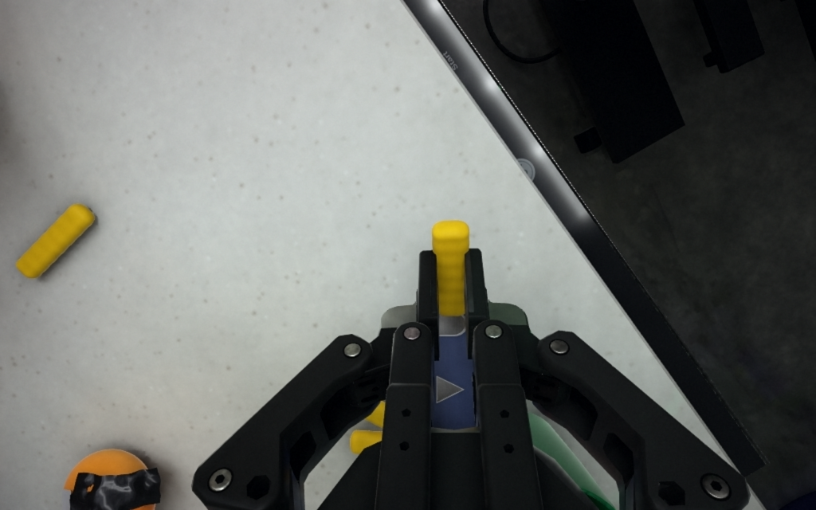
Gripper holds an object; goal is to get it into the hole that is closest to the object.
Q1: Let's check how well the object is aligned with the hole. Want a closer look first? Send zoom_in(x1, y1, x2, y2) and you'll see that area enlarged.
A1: zoom_in(350, 210, 520, 380)
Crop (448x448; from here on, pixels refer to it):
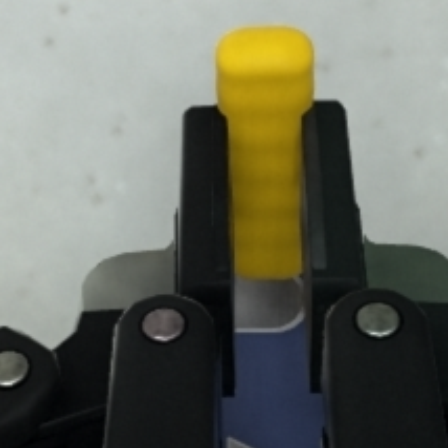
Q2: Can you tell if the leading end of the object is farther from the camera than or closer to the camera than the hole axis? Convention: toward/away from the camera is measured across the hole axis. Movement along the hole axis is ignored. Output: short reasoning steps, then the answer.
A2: Leading end at (267, 266), hole at (249, 298)
Gap along the axis ≈ 10.1 mm
Pushed straight in, it lands at (267, 308)
Its miss has a component of 10.0 px closer to the camera
Scale that way ≈ 4.61 px/mm
Offset = 10.0 / 4.61 = 2.2 mm
=> Closer
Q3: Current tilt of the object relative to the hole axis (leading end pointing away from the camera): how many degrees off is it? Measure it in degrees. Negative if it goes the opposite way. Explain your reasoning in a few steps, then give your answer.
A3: If it were straight, the object would be seen about 43° from end-on
It's seen about 43° from end-on
Its rear end leans 43 - 43 = 0°
=> 0
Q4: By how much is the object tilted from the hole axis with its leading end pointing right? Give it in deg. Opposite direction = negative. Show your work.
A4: Leading end at (267, 266)
30 mm back along its center line: (266, 123)
If it were straight, that would be at (268, 122)
The difference has a component of 2.9 px left
At about 6.96 px/mm, that's 2.9 / 6.96 = 0.4 mm
Its rear end leans asin(0.4 / 30) = 1° that way, so its leading end points right
=> 1
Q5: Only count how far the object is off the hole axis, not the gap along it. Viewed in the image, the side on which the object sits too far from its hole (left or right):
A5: Right
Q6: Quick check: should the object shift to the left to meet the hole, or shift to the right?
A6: It should shift to the left.
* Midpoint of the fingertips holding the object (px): (265, 148)
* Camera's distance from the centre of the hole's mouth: 21.7 cm
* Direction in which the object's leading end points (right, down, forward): [0.07, 0.76, 0.65]
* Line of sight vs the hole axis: 42°
